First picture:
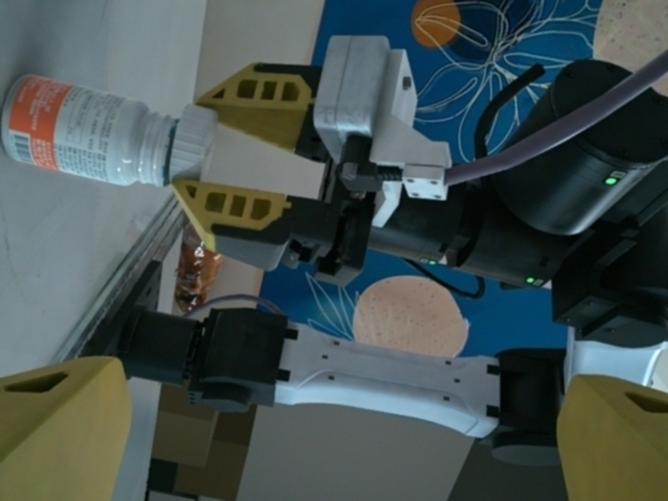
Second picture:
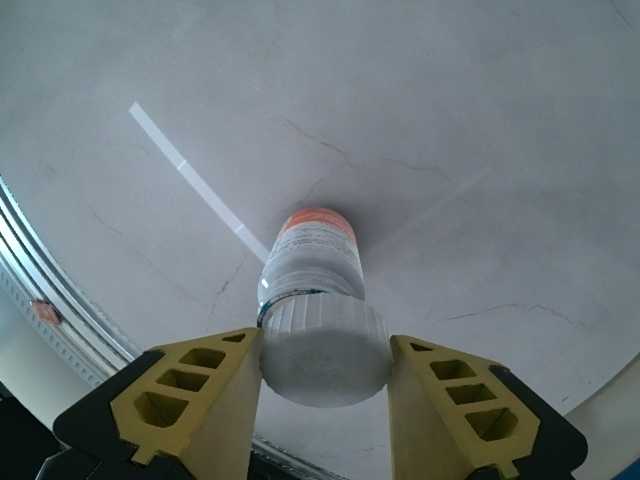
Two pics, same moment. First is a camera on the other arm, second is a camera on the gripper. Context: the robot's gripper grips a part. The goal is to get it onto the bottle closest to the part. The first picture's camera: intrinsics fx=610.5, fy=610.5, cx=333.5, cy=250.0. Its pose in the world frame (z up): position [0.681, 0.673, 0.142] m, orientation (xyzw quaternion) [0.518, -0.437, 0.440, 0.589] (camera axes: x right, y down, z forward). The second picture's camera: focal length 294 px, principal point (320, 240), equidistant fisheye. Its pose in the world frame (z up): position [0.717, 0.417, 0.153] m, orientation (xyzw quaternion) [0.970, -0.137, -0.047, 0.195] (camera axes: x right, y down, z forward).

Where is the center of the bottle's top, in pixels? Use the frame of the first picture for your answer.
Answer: (174, 153)
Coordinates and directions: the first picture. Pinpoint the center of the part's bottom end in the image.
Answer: (179, 143)
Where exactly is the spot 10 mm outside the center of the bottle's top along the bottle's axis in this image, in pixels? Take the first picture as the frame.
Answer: (193, 157)
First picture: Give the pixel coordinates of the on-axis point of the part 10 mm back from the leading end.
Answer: (199, 148)
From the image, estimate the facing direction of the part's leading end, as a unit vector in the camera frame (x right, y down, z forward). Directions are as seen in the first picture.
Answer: [-0.97, -0.23, -0.13]
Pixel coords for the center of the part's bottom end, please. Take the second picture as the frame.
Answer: (326, 340)
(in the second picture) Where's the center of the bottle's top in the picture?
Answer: (307, 333)
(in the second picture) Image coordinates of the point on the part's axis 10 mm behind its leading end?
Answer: (326, 362)
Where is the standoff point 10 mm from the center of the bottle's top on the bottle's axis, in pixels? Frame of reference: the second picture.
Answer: (305, 353)
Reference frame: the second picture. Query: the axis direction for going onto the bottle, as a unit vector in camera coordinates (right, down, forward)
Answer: [0.04, -0.39, 0.92]
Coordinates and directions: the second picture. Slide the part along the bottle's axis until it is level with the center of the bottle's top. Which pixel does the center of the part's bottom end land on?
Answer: (326, 339)
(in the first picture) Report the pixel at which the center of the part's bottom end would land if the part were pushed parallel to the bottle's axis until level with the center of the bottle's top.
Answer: (177, 143)
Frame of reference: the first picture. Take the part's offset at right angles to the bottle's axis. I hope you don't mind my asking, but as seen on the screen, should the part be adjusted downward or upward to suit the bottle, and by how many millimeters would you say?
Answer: Downward, 5 mm
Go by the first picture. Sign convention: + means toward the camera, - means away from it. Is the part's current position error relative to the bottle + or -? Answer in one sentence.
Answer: The error is -.
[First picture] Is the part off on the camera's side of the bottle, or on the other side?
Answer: the other side
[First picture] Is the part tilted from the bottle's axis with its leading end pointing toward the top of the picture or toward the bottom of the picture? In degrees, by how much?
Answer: 0°
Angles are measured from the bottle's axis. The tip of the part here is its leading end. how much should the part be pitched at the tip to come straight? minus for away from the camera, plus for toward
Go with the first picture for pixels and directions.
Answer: -2°
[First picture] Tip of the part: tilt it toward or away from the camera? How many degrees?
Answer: Away, 2°
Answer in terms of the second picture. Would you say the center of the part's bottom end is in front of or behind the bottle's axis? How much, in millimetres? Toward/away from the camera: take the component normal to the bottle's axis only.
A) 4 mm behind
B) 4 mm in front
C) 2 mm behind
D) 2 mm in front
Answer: C
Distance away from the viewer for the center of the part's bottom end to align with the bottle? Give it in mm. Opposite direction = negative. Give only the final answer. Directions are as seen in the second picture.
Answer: -2
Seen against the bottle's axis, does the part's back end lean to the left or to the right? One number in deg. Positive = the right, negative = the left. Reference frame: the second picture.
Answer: 1
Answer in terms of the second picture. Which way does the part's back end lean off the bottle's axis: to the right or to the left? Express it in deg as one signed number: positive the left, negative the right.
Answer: -1
